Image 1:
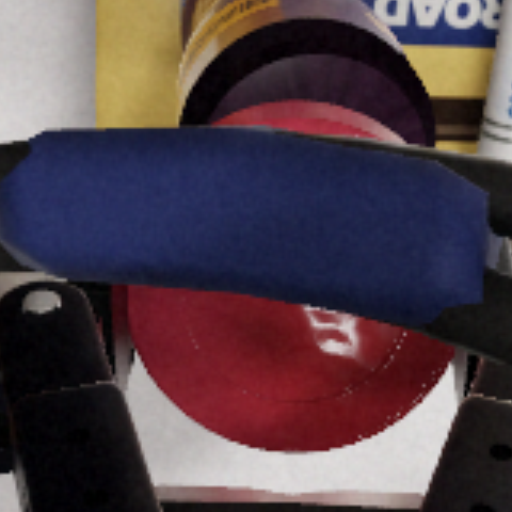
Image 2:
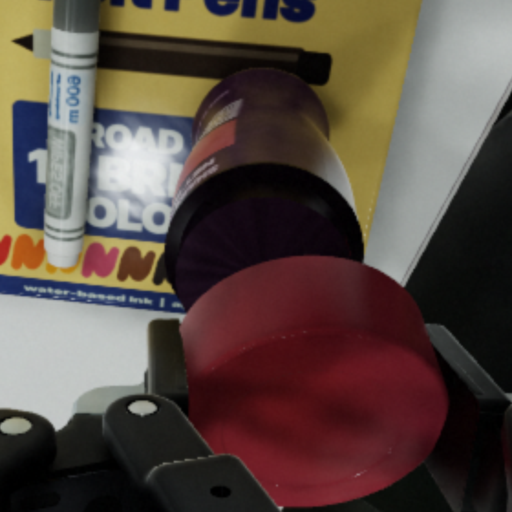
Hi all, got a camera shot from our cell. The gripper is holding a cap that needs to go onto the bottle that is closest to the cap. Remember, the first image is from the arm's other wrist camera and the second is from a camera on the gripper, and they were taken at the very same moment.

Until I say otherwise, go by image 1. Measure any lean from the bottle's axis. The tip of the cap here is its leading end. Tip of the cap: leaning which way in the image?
Right

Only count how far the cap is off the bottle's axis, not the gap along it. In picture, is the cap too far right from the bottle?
No

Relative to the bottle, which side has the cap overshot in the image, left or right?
Left

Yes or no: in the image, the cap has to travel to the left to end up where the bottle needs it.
No

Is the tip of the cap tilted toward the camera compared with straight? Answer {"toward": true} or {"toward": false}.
{"toward": false}

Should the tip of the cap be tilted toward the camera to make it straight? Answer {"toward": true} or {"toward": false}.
{"toward": true}

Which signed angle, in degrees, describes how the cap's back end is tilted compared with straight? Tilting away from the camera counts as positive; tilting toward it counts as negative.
-11°

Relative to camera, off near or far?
Far

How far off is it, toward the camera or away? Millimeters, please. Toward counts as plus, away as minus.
-1 mm

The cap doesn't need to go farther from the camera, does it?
No, it doesn't.
